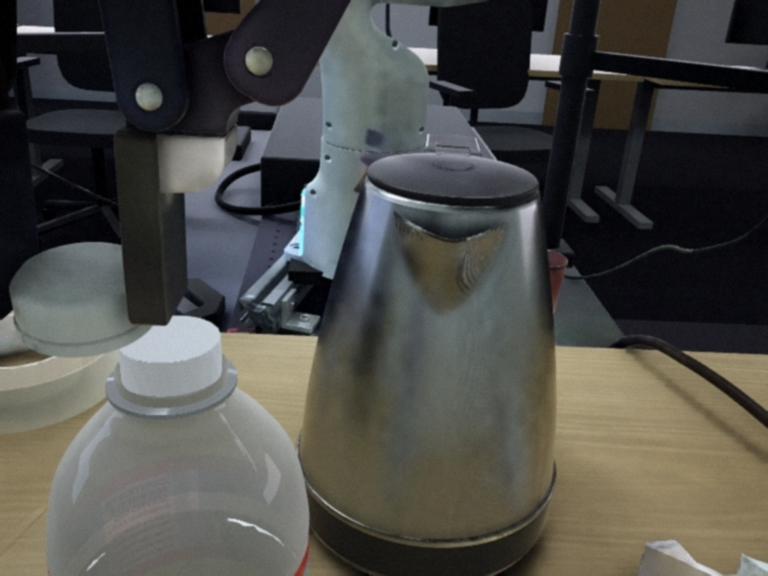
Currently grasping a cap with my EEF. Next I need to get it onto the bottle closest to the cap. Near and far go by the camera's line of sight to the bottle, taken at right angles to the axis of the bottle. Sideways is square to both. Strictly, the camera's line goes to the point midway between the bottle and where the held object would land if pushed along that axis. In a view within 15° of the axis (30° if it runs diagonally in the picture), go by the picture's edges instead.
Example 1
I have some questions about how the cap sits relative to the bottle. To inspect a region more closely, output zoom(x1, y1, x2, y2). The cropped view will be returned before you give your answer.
zoom(0, 90, 340, 430)
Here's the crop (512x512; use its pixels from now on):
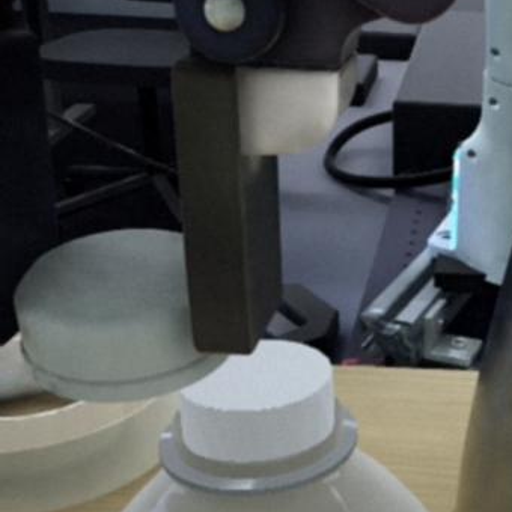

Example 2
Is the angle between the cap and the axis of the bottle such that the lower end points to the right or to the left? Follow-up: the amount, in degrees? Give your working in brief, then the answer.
Lower end at (134, 342)
10 mm back along its center line: (124, 282)
If it were straight, that would be at (126, 277)
The difference has a component of 2.6 px to the left
At about 7.93 px/mm, that's 2.6 / 7.93 = 0.3 mm
Its rear end leans asin(0.3 / 10) = 2° that way, so its lower end points to the right
Final answer: Right, 2°

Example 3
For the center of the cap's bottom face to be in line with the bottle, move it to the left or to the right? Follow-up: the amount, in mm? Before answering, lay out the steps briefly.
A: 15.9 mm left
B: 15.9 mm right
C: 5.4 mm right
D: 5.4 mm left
Lower end at (134, 342), bottle at (255, 372)
Gap along the axis ≈ 6.7 mm
Pushed straight on, it lands at (140, 384)
Its miss has a component of 116.0 px to the left
Scale that way ≈ 7.28 px/mm
Offset = 116.0 / 7.28 = 15.9 mm
Final answer: B

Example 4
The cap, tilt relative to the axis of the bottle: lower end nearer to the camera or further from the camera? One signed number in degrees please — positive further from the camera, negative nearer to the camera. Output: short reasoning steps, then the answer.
If it were straight, the cap would be seen about 64° from end-on
It's seen about 57° from end-on
Its rear end leans 64 - 57 = 7° nearer to the camera, so its lower end points further from the camera
Final answer: 7

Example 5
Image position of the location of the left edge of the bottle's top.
(175, 381)

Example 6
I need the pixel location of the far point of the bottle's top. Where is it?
(248, 339)

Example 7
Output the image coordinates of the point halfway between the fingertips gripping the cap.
(126, 316)

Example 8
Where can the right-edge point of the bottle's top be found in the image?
(331, 363)

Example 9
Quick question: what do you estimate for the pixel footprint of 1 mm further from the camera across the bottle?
3.2

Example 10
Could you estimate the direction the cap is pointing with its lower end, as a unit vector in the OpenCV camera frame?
[-0.07, 0.85, 0.53]

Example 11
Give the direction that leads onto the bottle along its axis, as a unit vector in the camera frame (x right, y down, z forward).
[-0.06, 0.91, 0.41]

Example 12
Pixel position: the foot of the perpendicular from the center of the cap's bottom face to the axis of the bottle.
(252, 332)
